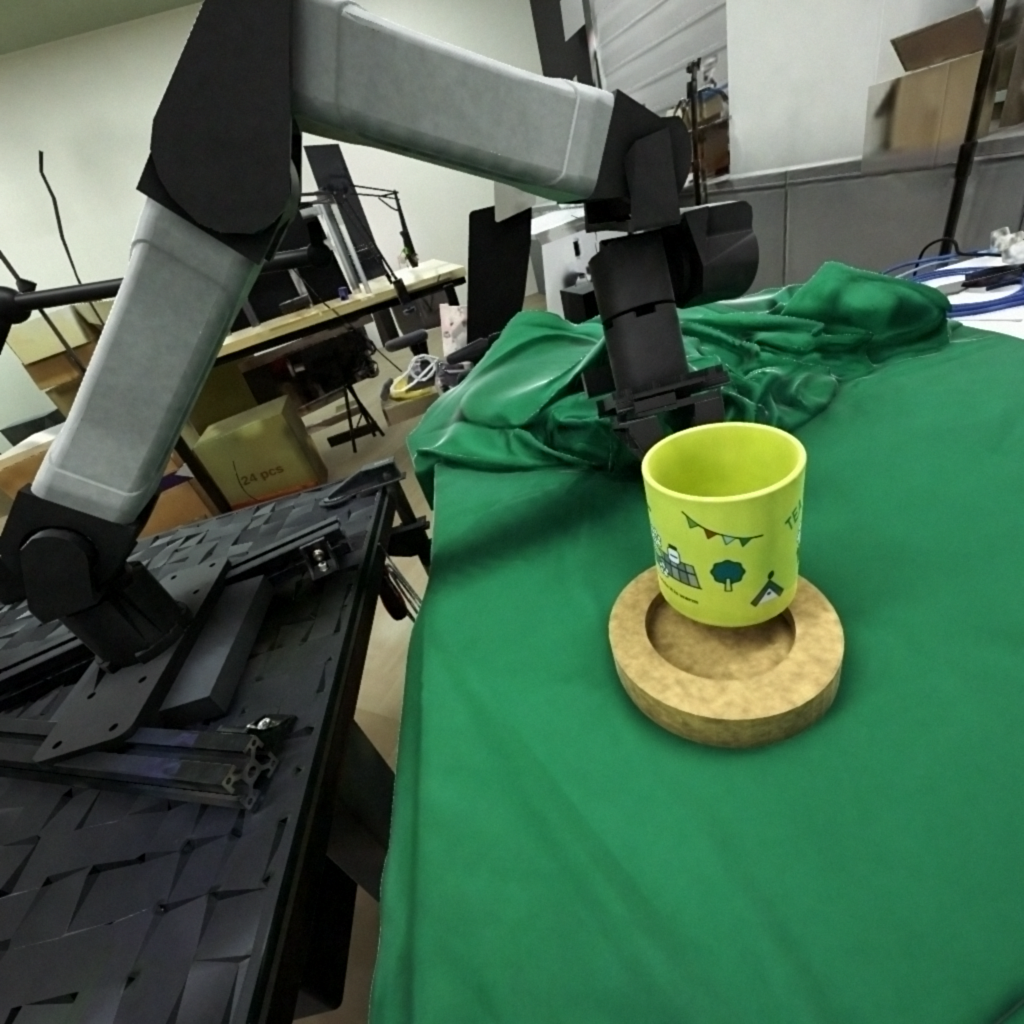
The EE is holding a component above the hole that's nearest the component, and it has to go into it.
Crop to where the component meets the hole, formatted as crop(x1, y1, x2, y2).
crop(460, 370, 860, 770)
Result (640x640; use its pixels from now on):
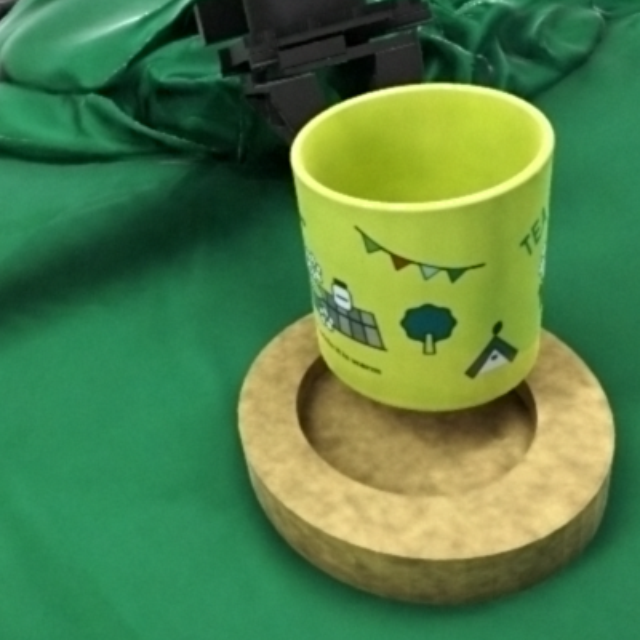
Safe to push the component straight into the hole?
Not yet. Shift the component 6.5 mm left and 24.8 mm toward the camera. Then slide it straight in.
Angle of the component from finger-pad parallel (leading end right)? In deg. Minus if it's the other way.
0
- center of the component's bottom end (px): (423, 338)
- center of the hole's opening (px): (409, 402)
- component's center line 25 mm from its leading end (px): (420, 292)
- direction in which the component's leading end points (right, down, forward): [0.26, 0.81, 0.53]
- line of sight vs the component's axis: 47°
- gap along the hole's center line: 12.1 mm
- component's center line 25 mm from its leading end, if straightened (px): (420, 292)
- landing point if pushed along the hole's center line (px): (424, 358)
